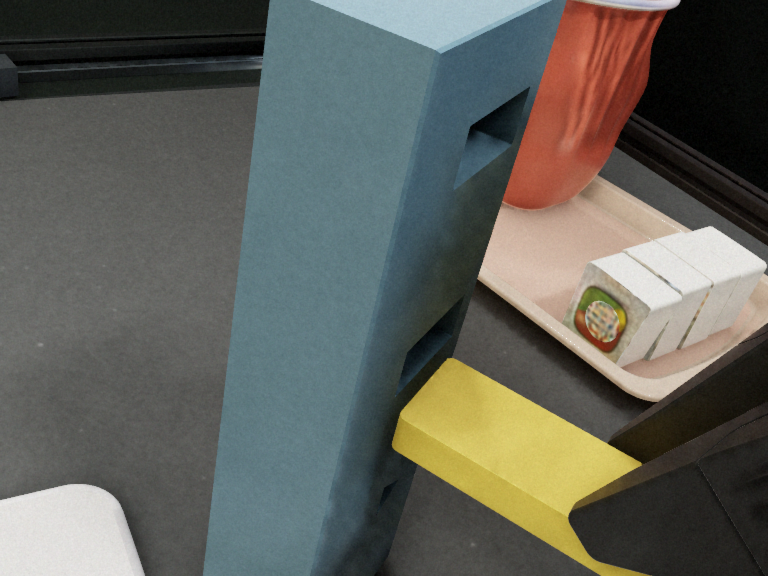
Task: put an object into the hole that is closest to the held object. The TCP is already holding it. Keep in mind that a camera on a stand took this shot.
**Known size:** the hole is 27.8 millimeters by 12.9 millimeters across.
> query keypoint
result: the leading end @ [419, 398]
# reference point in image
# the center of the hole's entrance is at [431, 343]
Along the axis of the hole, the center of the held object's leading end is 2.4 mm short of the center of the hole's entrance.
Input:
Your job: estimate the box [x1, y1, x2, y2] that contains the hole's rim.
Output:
[394, 293, 465, 397]
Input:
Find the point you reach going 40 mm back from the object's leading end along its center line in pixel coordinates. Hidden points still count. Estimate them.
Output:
[581, 492]
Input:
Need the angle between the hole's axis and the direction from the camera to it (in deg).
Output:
76 deg
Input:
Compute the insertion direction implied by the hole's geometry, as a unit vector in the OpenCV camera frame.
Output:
[-0.85, -0.43, 0.31]
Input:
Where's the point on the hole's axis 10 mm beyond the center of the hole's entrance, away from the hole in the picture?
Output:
[470, 364]
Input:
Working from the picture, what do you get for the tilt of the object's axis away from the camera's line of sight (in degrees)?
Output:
77 deg
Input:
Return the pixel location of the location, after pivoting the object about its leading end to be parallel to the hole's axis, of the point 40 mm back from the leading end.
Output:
[583, 489]
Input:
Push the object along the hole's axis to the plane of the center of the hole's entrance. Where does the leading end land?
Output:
[410, 393]
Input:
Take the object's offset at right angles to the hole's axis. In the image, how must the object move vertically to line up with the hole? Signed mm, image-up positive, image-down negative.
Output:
+12.0 mm
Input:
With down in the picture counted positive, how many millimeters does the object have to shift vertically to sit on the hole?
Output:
-12.0 mm
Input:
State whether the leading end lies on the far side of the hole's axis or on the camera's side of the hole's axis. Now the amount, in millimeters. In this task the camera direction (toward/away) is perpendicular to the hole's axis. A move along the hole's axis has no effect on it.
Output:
Far side, 4.8 mm
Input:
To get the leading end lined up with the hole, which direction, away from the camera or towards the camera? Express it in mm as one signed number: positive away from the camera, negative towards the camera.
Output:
-4.8
